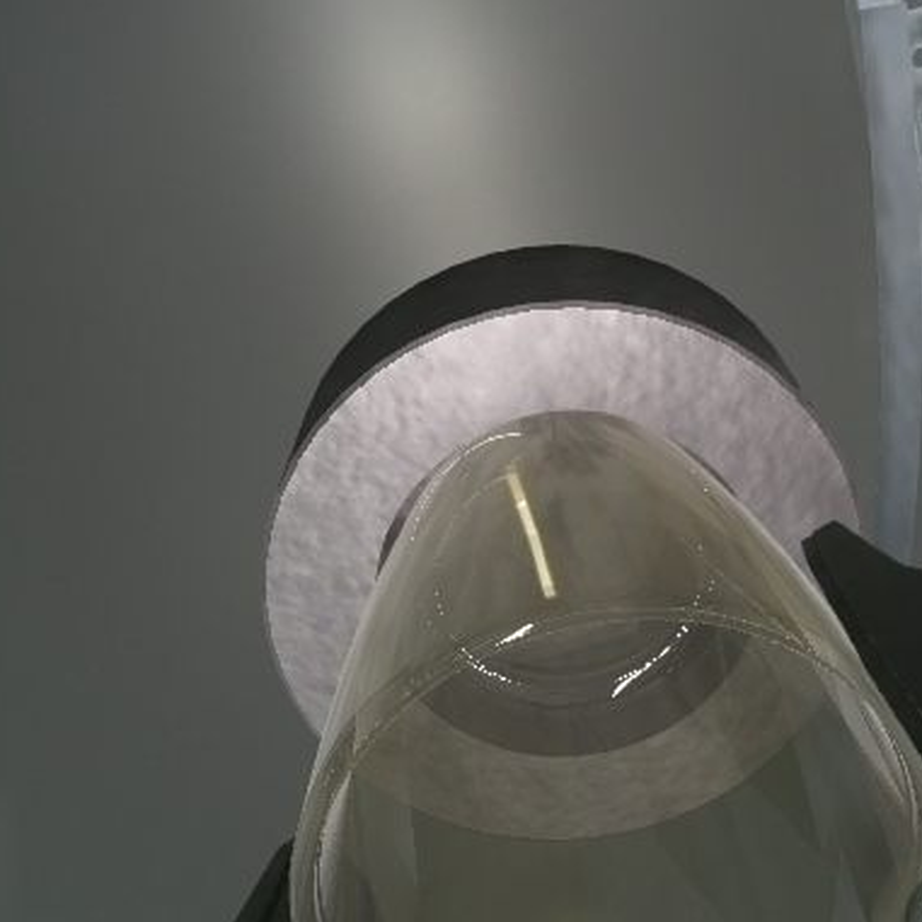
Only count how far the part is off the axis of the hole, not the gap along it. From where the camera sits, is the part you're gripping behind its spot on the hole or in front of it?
In front

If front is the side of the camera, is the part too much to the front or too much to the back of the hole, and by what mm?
Too much to the front, 14.8 mm.

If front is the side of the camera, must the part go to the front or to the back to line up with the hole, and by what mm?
To the back, 14.8 mm.
